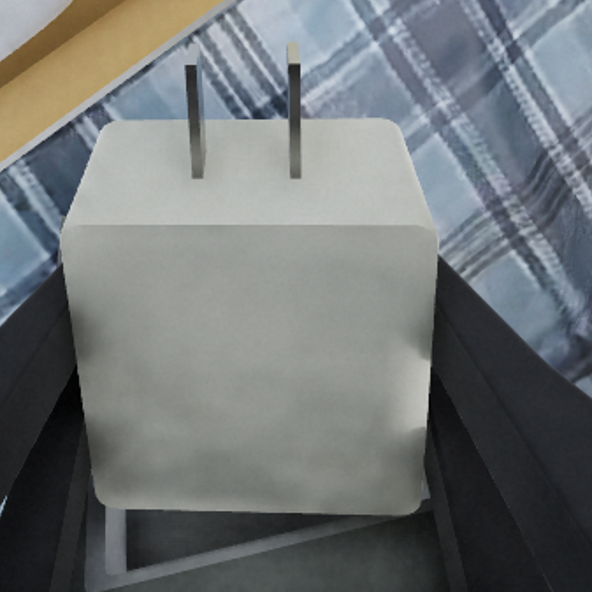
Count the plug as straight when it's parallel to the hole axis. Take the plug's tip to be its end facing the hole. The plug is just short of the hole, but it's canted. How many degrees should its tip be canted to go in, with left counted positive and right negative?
-2°

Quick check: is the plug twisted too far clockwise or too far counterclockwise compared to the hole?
clockwise

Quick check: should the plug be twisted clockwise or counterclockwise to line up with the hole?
counterclockwise

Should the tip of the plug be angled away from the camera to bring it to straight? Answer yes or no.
yes

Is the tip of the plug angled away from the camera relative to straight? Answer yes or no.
no

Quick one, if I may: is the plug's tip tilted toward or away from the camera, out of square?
Toward
